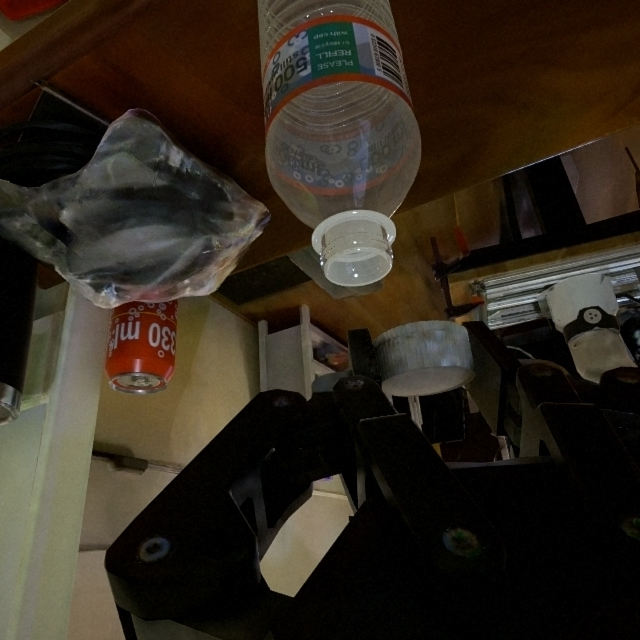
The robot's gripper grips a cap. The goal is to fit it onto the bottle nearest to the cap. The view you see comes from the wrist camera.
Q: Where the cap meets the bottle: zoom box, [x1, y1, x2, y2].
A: [250, 120, 560, 430]
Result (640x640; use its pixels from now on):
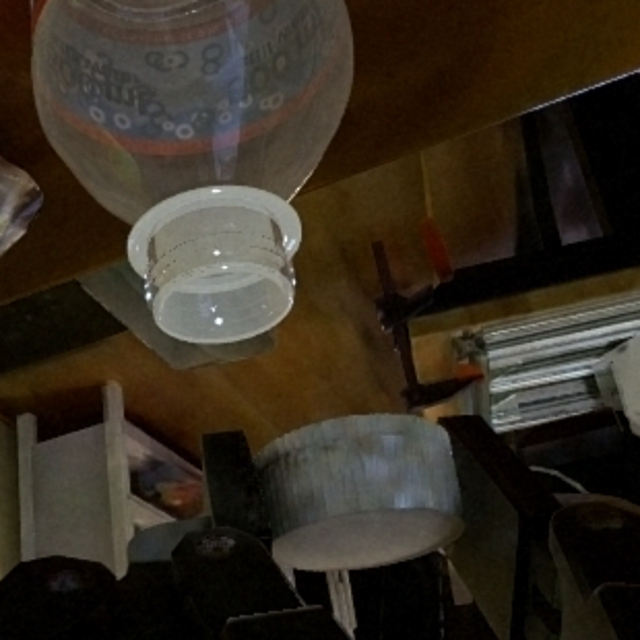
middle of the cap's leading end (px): x=348, y=453
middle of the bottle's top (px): x=223, y=308
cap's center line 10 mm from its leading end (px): x=359, y=514
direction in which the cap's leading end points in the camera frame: [-0.08, -0.90, 0.43]
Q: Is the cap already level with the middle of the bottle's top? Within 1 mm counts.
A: no
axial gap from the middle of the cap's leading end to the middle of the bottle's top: 34.0 mm
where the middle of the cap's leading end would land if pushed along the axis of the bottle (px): x=315, y=271
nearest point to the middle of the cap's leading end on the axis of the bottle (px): x=246, y=485
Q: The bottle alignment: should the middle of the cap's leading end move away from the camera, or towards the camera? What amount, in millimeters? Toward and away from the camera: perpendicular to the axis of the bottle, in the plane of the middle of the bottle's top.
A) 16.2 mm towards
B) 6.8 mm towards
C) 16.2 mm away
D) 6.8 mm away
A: D
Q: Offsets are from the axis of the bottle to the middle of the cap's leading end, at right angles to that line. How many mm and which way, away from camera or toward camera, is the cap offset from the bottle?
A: 6.8 mm toward the camera.
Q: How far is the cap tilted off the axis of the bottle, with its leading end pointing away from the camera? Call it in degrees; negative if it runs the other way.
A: -1
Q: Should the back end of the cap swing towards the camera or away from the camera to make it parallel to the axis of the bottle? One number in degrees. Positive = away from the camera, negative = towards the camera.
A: -1
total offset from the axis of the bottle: 18.0 mm
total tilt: 1°
